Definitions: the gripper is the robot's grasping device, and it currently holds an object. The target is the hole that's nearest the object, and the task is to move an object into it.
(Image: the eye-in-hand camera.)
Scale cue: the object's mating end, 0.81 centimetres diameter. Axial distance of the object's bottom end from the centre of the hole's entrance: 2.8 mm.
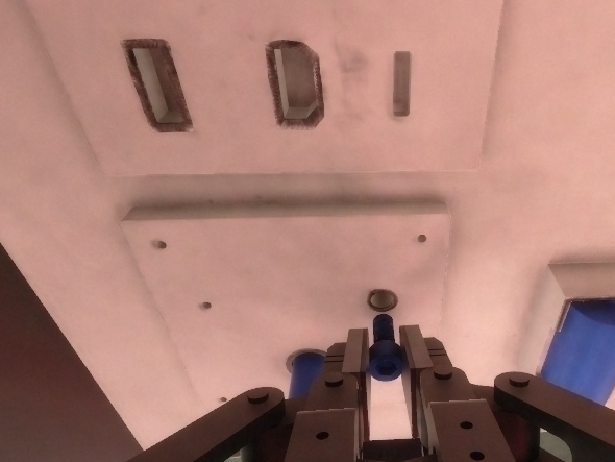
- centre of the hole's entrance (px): (381, 300)
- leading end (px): (382, 321)
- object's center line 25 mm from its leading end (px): (385, 362)
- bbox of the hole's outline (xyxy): [370, 292, 393, 308]
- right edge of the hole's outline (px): (393, 299)
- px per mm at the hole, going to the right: 2.5
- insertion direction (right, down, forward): [-0.06, -0.64, 0.77]
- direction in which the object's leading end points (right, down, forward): [-0.06, -0.50, 0.87]
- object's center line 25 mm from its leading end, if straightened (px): (385, 371)
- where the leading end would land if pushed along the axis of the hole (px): (382, 316)
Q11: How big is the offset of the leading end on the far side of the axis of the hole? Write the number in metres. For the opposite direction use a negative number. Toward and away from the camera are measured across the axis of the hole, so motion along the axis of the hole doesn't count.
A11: 0.009
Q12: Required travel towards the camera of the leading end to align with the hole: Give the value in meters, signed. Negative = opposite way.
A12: 0.009
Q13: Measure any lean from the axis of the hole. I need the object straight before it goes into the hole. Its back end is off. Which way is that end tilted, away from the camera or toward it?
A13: Toward the camera.
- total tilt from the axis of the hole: 10°
